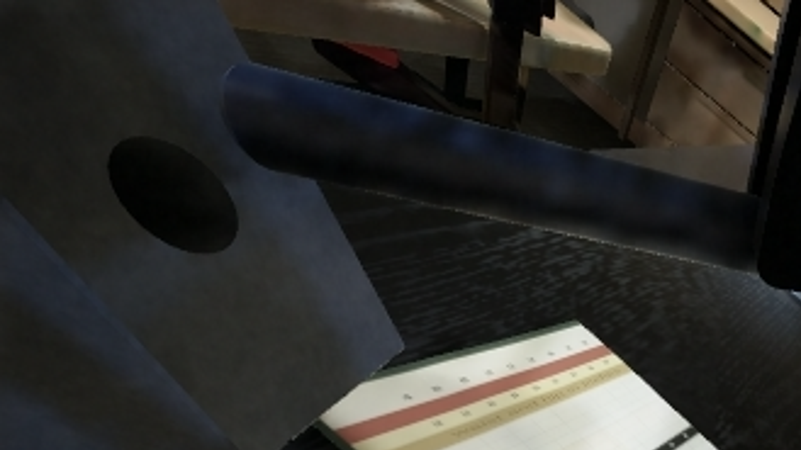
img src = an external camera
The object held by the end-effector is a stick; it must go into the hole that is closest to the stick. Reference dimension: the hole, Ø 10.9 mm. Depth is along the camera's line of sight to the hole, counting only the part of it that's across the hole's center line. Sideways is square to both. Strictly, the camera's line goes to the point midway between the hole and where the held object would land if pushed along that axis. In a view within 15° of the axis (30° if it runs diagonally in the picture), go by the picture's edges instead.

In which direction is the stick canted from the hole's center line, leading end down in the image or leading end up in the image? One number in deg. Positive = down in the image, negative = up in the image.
-14
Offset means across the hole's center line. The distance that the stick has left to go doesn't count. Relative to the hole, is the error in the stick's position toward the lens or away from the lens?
Toward the lens
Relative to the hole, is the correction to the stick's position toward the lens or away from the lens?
Away from the lens
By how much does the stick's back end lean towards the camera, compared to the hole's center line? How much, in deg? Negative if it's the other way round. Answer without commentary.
-6
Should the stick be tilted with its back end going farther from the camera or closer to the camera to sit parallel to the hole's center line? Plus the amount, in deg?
Closer, 6 degrees
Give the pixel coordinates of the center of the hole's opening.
[180, 198]
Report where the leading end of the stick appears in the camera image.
[254, 116]
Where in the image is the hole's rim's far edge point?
[229, 194]
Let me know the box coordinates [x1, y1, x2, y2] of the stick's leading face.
[211, 58, 289, 168]
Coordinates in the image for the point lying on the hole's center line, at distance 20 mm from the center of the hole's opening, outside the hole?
[379, 196]
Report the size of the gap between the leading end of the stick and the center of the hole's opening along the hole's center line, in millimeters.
16 mm
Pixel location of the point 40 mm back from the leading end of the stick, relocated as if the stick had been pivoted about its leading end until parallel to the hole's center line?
[705, 116]
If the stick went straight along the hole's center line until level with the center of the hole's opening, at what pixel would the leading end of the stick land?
[63, 116]
